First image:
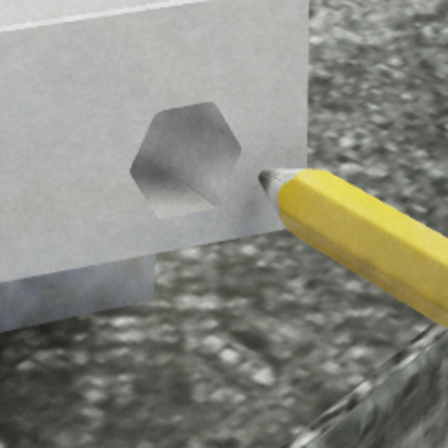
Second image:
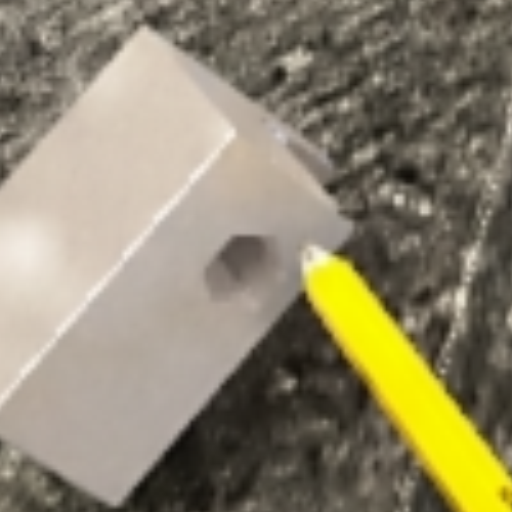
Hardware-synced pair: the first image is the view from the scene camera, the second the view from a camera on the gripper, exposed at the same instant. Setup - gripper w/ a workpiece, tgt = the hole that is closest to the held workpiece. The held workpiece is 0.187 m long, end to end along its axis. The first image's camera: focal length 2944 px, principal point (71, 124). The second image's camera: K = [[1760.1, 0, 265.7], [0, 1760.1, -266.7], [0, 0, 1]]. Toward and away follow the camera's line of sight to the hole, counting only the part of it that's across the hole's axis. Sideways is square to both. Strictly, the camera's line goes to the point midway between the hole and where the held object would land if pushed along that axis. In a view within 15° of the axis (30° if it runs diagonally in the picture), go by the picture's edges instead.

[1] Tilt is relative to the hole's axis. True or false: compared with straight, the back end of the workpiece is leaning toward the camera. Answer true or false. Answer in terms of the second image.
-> true

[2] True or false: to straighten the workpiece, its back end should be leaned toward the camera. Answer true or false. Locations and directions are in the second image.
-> false

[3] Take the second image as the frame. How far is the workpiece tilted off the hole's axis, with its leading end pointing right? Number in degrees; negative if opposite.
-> 2

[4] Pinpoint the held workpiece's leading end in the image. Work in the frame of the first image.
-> (264, 176)

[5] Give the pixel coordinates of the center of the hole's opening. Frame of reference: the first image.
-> (186, 160)

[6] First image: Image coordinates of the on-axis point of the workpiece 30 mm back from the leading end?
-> (395, 252)

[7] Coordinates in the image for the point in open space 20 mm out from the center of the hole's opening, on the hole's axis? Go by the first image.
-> (271, 222)

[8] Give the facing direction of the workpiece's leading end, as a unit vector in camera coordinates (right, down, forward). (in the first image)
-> [-0.38, -0.24, 0.90]

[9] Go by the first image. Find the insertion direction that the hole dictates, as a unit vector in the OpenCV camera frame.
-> [-0.40, -0.31, 0.86]

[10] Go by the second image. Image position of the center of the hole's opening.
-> (245, 273)

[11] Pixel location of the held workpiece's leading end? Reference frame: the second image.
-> (301, 244)

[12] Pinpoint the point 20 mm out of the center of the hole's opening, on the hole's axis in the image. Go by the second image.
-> (305, 352)

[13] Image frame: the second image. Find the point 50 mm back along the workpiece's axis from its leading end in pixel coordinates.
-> (453, 456)

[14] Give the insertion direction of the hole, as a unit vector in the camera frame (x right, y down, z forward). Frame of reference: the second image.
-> [-0.41, -0.27, 0.87]

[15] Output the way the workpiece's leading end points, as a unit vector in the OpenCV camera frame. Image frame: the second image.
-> [-0.34, -0.24, 0.91]

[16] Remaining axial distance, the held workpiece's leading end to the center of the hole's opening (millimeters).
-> 2 mm

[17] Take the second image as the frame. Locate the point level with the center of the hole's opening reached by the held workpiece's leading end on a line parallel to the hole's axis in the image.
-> (295, 236)

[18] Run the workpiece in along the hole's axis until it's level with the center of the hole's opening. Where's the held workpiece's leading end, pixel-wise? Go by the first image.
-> (255, 170)

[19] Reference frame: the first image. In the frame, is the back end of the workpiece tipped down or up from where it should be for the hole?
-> up

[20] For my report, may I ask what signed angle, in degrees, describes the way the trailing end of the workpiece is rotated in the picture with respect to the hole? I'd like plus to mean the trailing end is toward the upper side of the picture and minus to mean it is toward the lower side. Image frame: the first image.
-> +2°
